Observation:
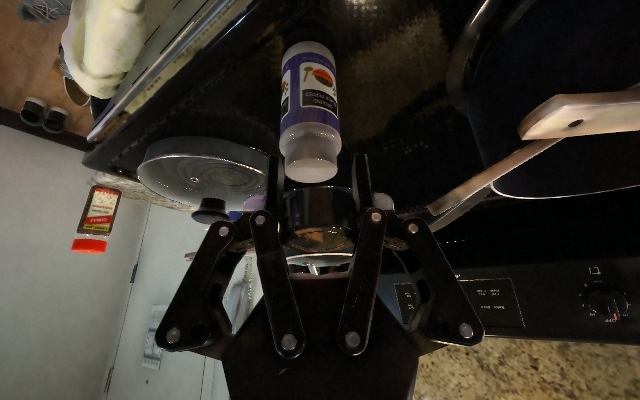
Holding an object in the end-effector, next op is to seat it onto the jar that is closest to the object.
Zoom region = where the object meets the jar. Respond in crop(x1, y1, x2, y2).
crop(180, 40, 430, 290)
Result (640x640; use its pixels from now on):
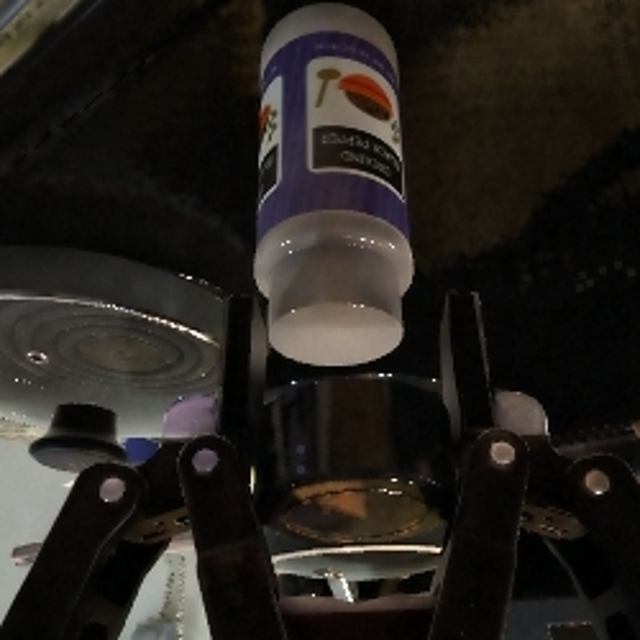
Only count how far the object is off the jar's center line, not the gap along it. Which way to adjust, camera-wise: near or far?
Far.
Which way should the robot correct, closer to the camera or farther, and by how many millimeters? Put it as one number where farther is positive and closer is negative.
+23.2 mm
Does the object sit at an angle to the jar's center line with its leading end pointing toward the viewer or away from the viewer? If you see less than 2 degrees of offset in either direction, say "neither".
Away
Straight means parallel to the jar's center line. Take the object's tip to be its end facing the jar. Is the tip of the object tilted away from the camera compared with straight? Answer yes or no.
yes
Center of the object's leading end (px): (353, 427)
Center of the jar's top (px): (335, 338)
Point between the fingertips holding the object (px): (350, 309)
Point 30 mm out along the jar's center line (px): (337, 437)
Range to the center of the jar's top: 17.9 cm
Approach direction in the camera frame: [-0.03, -0.93, 0.36]
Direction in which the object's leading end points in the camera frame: [-0.04, -0.88, 0.48]
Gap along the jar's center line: 35.4 mm
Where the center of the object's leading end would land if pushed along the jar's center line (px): (348, 295)
